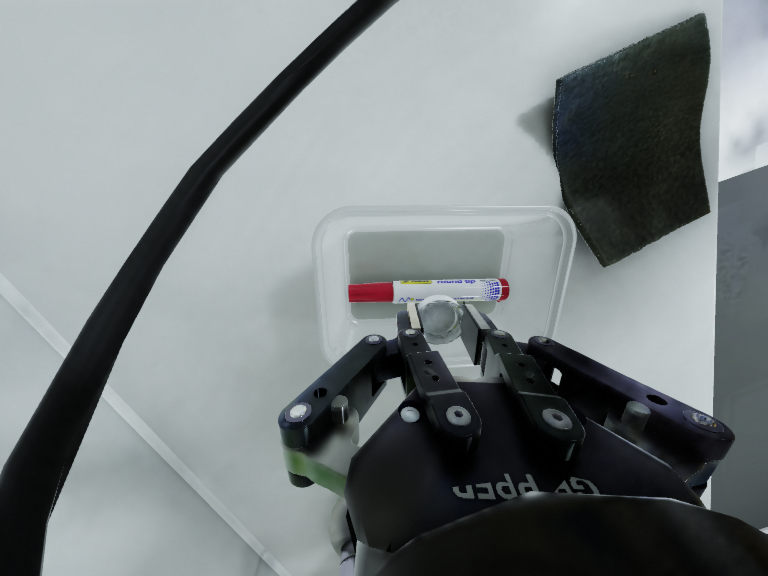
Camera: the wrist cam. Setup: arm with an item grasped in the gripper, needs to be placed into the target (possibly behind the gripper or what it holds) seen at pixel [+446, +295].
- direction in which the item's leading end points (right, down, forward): [0.03, -0.33, 0.94]
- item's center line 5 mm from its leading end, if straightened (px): (439, 319)
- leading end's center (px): (437, 316)
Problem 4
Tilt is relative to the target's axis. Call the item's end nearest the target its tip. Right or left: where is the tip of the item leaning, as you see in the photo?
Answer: right
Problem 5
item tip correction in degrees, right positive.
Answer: -7
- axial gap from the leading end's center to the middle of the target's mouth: 4 mm
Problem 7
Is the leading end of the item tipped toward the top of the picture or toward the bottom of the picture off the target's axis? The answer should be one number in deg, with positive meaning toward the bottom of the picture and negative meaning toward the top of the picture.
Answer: -2
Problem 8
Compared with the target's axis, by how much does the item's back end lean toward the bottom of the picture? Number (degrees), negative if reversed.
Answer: 2
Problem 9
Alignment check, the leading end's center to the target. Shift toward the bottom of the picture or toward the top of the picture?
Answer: up
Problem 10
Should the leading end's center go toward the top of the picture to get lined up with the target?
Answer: yes
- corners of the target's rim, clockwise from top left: (313, 211), (579, 210), (547, 359), (327, 372)
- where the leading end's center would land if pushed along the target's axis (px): (435, 314)
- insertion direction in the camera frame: [-0.09, -0.29, 0.95]
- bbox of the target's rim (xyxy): [313, 210, 579, 372]
